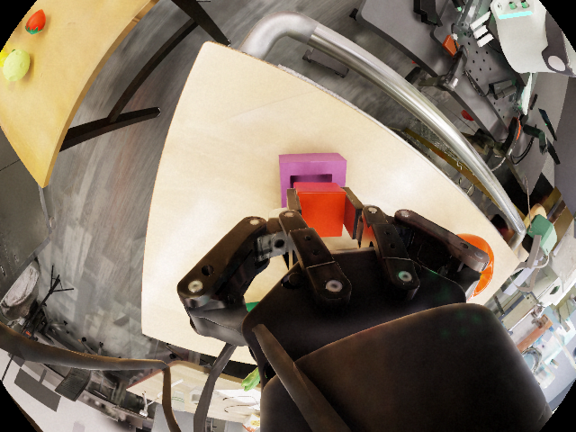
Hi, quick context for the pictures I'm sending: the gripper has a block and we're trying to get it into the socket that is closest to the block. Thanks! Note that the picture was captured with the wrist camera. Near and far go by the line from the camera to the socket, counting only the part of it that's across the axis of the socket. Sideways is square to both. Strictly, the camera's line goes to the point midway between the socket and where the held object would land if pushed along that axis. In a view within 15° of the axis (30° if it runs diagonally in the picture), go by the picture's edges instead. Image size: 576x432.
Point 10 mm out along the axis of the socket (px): [313, 199]
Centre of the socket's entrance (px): [311, 194]
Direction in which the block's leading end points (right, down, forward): [-0.07, -0.38, 0.92]
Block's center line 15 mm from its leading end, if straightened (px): [318, 212]
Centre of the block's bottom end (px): [314, 202]
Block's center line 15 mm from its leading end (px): [317, 209]
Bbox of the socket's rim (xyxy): [289, 173, 332, 213]
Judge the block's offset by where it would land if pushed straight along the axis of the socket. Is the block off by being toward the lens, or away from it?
Away from the lens, 2.4 mm.
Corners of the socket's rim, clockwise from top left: [289, 175], [332, 173], [330, 211], [290, 213]
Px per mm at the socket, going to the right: 1.2
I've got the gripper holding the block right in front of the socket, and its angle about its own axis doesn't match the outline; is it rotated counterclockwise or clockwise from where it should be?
It's rotated 3° clockwise from where it should be.
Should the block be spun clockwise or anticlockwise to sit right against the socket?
anticlockwise
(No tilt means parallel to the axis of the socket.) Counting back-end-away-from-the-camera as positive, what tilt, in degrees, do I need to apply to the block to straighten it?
8 degrees
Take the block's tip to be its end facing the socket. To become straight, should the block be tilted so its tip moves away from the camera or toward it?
It should be tilted so its tip moves toward the camera.
